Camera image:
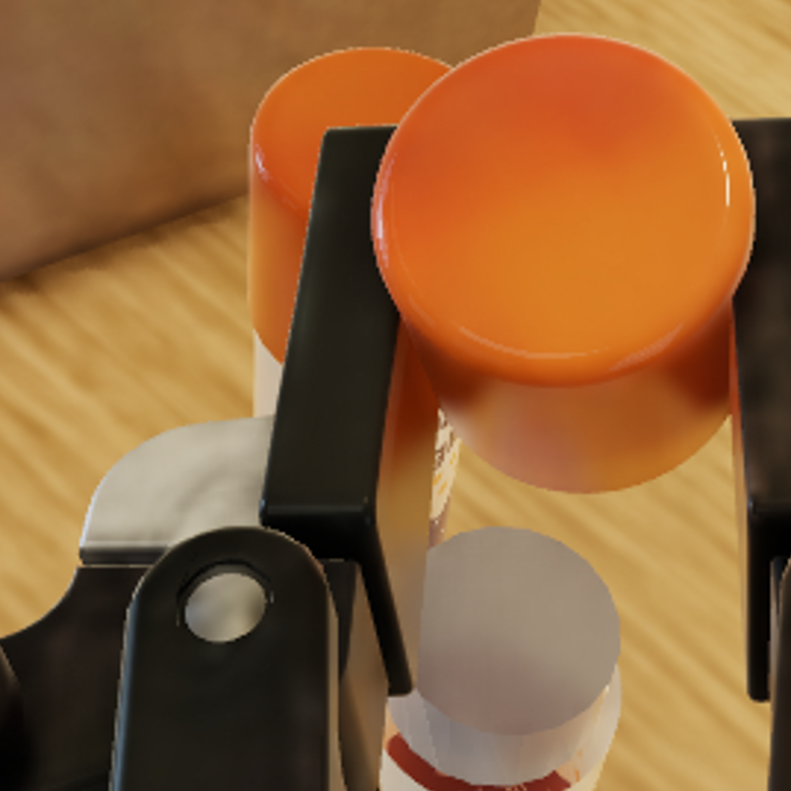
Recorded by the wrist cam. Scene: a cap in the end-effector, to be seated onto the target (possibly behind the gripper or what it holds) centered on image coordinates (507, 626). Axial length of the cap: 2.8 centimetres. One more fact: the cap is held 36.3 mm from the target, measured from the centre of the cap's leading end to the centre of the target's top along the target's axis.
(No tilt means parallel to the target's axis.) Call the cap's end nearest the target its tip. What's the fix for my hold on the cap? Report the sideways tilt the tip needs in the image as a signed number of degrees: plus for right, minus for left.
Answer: -8°
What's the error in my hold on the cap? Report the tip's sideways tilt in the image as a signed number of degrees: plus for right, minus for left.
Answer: 8°
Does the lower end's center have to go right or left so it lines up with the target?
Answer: Left
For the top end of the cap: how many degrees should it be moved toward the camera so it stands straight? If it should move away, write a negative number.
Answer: -19°
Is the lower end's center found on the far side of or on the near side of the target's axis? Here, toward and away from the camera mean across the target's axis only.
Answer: Far side
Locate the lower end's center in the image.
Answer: (587, 334)
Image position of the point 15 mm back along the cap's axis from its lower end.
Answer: (575, 265)
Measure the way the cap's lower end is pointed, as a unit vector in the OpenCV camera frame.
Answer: [0.08, 0.41, 0.91]
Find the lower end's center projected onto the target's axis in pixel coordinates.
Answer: (558, 404)
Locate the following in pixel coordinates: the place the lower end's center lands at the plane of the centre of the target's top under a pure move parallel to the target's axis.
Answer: (533, 561)
